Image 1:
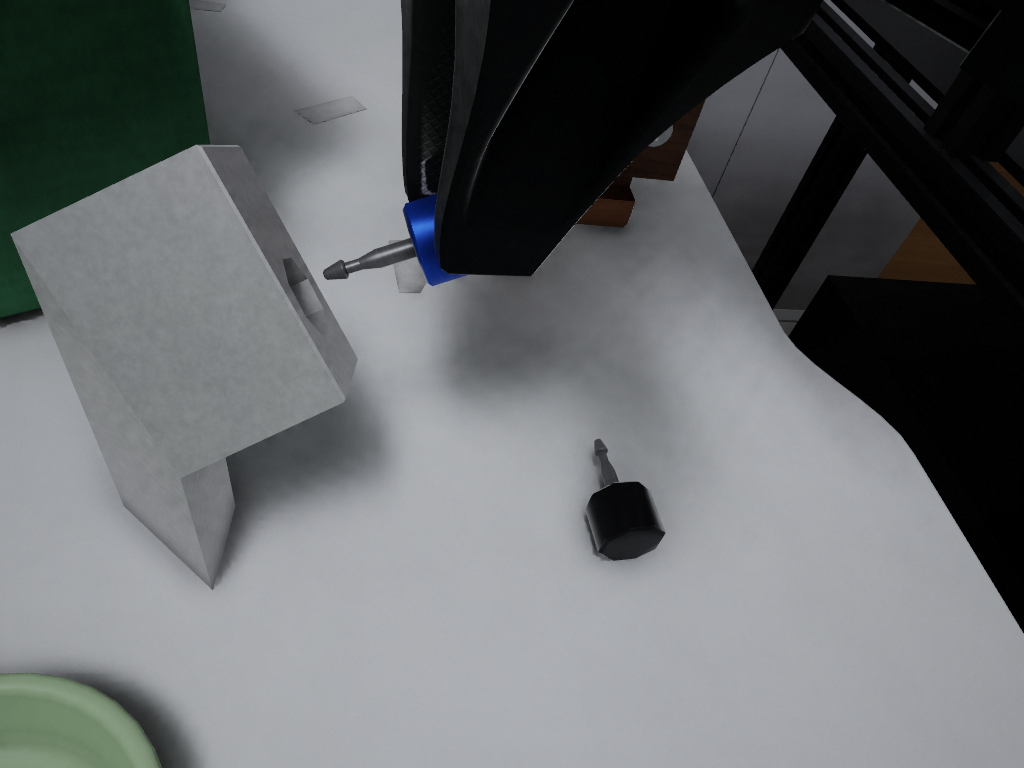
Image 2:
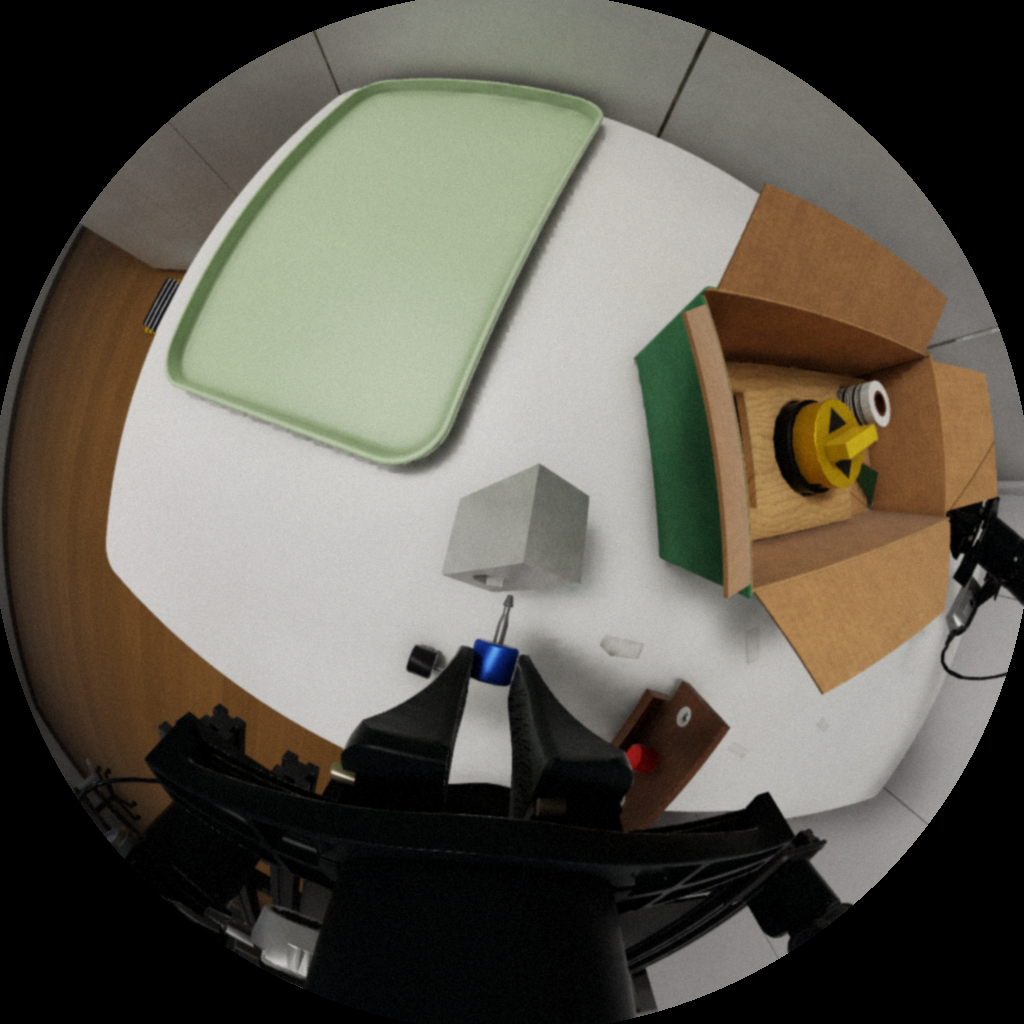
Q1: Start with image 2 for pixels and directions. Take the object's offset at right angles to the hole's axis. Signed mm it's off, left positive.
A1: -7.3 mm
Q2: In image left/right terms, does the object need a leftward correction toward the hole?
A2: Yes
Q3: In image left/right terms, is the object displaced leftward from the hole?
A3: No
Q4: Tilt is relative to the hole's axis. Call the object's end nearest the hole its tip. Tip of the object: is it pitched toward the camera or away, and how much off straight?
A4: Toward, 6°
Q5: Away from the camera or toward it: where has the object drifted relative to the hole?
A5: Away from it
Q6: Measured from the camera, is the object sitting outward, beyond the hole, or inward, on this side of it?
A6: Outward
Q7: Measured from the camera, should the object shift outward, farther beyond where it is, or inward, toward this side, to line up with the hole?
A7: Inward
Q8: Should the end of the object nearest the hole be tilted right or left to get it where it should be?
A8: left
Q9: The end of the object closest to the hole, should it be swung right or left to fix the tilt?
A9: It should be swung left.
